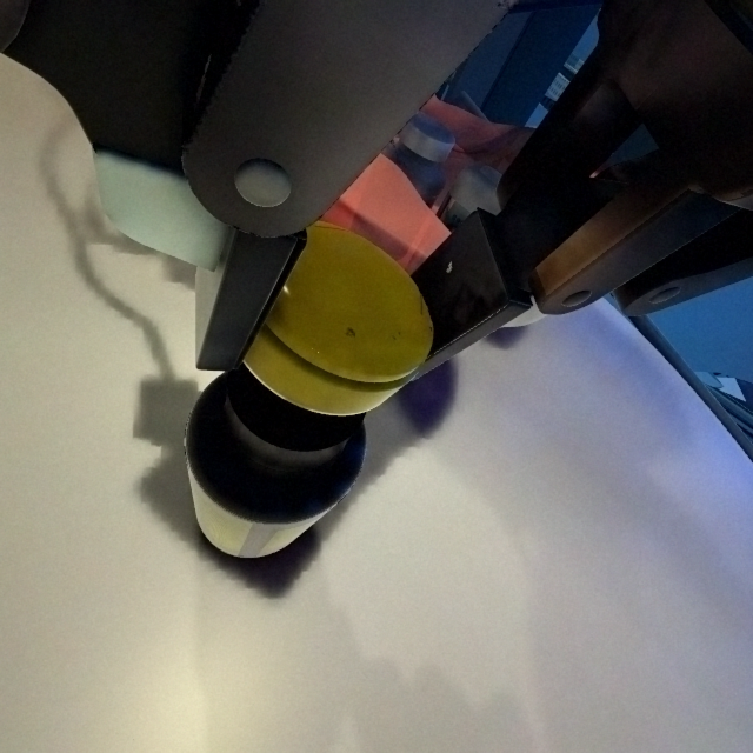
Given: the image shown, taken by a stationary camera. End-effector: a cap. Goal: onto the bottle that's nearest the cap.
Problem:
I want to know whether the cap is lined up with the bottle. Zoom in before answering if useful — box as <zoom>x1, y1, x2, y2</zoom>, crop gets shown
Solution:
<zoom>200, 210, 510, 520</zoom>
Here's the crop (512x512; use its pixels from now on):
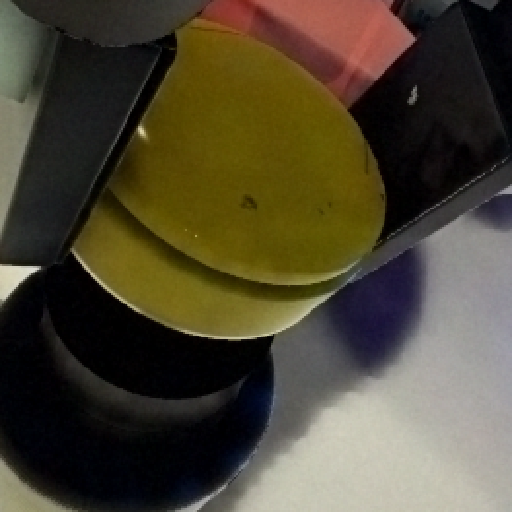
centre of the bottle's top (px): (171, 287)
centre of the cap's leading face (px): (205, 205)
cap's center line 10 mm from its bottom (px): (237, 156)
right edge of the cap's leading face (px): (329, 271)
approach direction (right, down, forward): [-0.38, 0.52, 0.77]
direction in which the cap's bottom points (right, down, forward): [-0.49, 0.51, 0.70]
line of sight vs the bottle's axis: 33°
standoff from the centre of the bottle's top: 8 mm
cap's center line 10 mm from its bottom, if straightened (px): (227, 155)
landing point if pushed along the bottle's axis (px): (191, 240)
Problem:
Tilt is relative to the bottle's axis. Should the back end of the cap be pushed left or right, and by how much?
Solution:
Left, 7°
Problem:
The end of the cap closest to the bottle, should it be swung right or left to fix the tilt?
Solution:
It should be swung right.
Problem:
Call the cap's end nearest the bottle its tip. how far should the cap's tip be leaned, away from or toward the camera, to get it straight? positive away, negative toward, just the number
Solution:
+3°
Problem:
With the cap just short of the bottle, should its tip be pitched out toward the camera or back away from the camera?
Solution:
Back away from the camera
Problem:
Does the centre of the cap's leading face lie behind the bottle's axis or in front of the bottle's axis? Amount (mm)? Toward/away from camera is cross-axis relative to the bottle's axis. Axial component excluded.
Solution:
9 mm behind
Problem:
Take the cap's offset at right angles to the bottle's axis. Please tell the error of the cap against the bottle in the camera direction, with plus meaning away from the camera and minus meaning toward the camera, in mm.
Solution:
+9 mm
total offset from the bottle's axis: 9 mm
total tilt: 8°
